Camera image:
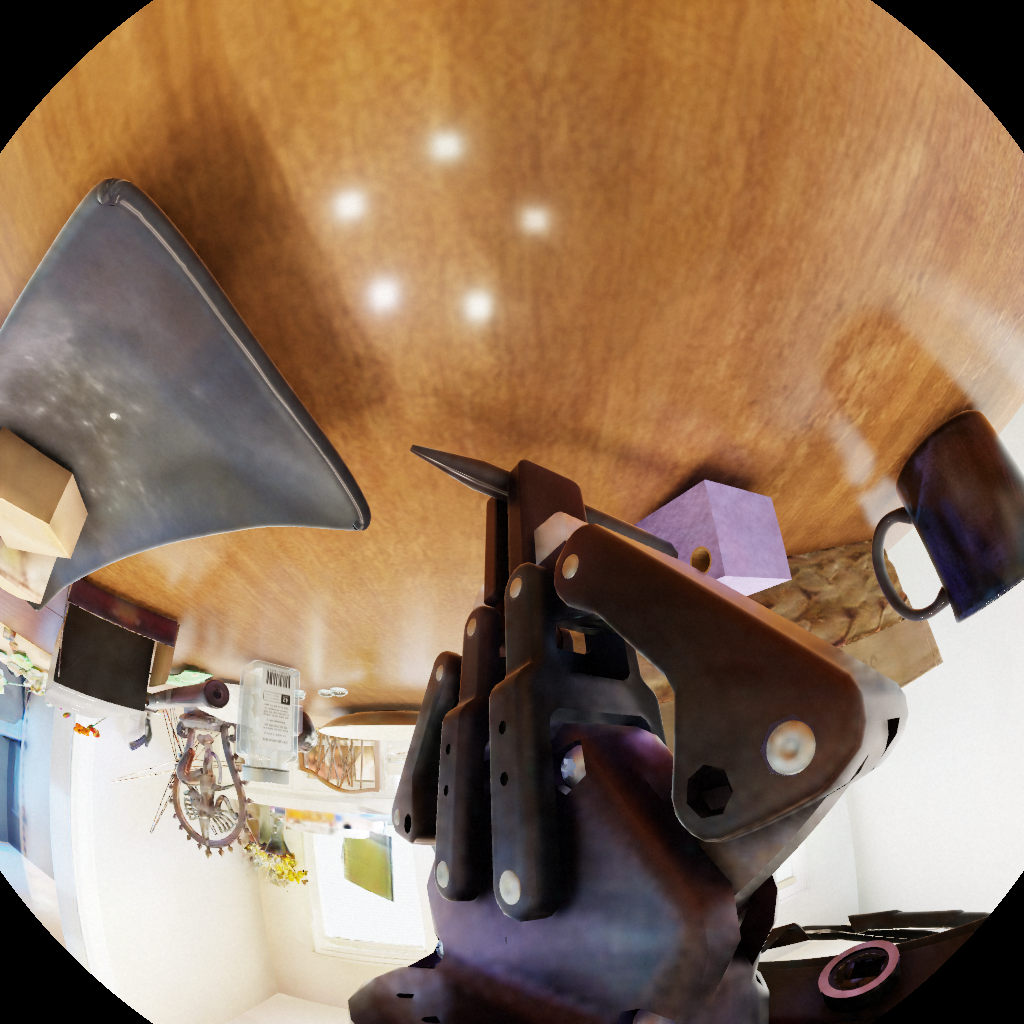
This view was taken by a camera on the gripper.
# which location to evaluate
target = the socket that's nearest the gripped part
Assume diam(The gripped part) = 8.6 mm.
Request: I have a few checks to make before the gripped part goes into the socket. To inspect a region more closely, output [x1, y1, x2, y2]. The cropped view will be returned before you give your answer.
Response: [580, 490, 720, 630]
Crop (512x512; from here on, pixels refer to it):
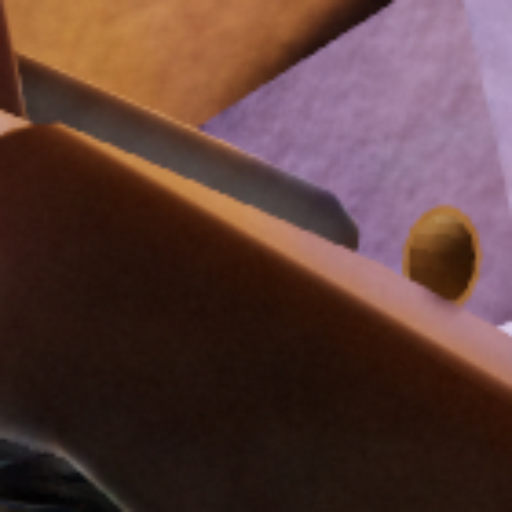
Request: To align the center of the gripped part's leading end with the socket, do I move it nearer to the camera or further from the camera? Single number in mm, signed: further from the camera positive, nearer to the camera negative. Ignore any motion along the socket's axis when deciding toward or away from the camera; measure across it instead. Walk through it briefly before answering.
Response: Leading end at (340,241), socket at (440,261)
Gap along the axis ≈ 8.1 mm
Pushed straight in, it lands at (395,247)
Its miss has a component of 46.9 px further from the camera
Scale that way ≈ 6.79 px/mm
Offset = 46.9 / 6.79 = 6.9 mm
Answer: -6.9
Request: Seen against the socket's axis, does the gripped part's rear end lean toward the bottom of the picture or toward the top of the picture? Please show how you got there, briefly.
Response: Leading end at (340,241)
30 mm back along its center line: (129,152)
If it were straight, that would be at (105,218)
The difference has a component of 68.2 px toward the top of the picture
At about 10.94 px/mm, that's 68.2 / 10.94 = 6.2 mm
Its rear end leans asin(6.2 / 30) = 12° that way, so its leading end points toward the bottom of the picture
Answer: Up
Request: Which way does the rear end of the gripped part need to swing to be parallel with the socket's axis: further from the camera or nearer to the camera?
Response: Further
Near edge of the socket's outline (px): (475,264)
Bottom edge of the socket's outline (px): (435,308)
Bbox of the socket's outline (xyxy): [408, 214, 474, 307]
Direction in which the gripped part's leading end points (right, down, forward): [0.86, 0.33, 0.40]
